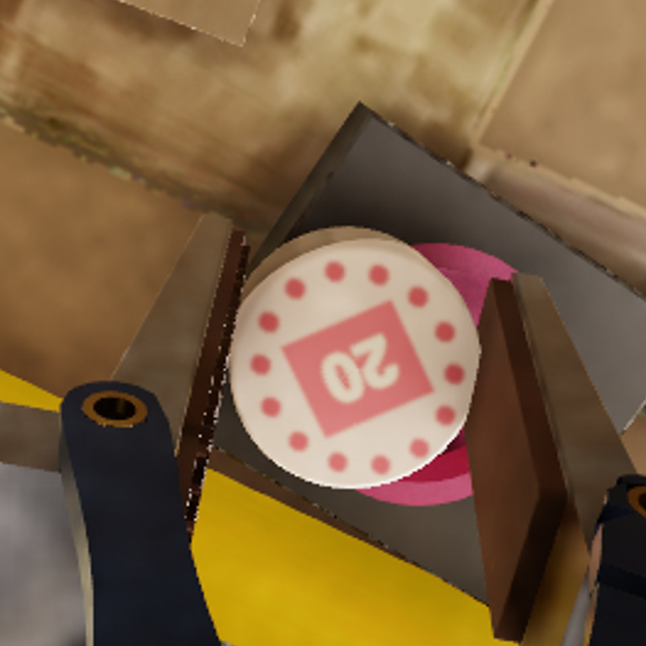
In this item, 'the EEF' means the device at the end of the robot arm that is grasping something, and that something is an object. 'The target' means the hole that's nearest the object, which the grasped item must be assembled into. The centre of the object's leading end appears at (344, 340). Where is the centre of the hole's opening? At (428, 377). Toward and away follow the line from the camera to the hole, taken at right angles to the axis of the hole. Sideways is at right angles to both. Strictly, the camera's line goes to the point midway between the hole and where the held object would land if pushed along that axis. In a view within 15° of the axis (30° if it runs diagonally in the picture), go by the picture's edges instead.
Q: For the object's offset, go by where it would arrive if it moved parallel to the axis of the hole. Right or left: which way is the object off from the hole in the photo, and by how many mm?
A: Left, 9.2 mm
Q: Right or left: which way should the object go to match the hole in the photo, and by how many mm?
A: Right, 9.2 mm
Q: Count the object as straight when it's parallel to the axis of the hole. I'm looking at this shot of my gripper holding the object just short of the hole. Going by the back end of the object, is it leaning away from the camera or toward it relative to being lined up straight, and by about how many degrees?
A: Toward the camera, 3°
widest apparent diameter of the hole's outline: 226 px
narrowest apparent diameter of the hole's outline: 209 px
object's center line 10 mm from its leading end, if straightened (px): (353, 362)
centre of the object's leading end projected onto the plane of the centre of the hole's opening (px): (336, 322)
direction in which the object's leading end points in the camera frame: [-0.11, -0.16, 0.98]
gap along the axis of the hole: 9.1 mm
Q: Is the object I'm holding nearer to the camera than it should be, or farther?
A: It's nearer than it should be.
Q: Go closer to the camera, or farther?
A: Farther.
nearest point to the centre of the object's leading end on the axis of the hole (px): (439, 397)
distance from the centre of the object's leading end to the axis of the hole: 17.8 mm
